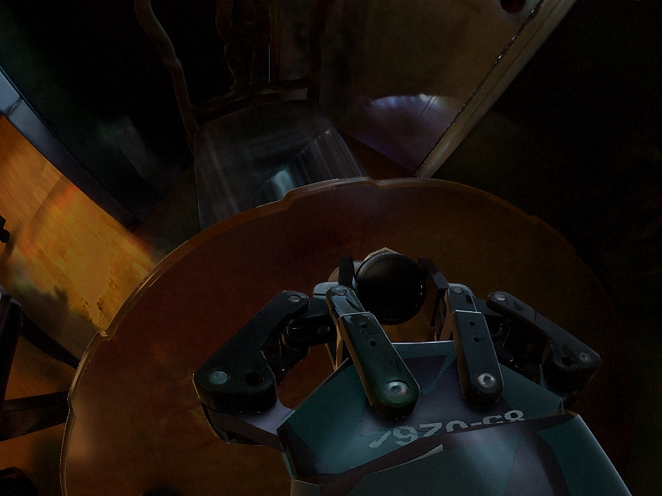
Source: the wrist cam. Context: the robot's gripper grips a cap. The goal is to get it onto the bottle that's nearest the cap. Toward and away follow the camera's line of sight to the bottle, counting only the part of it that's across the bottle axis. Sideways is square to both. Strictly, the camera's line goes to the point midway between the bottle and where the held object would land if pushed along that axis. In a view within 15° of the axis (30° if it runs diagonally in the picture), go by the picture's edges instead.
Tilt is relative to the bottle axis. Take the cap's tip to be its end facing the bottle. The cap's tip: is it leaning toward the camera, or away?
away
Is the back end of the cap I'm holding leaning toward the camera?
Yes.
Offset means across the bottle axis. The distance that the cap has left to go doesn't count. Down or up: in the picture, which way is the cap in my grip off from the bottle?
down
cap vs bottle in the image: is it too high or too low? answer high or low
low
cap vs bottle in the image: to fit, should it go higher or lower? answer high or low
high
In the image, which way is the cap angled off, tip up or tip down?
Tip up
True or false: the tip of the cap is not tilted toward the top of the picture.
False
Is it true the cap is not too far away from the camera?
Yes
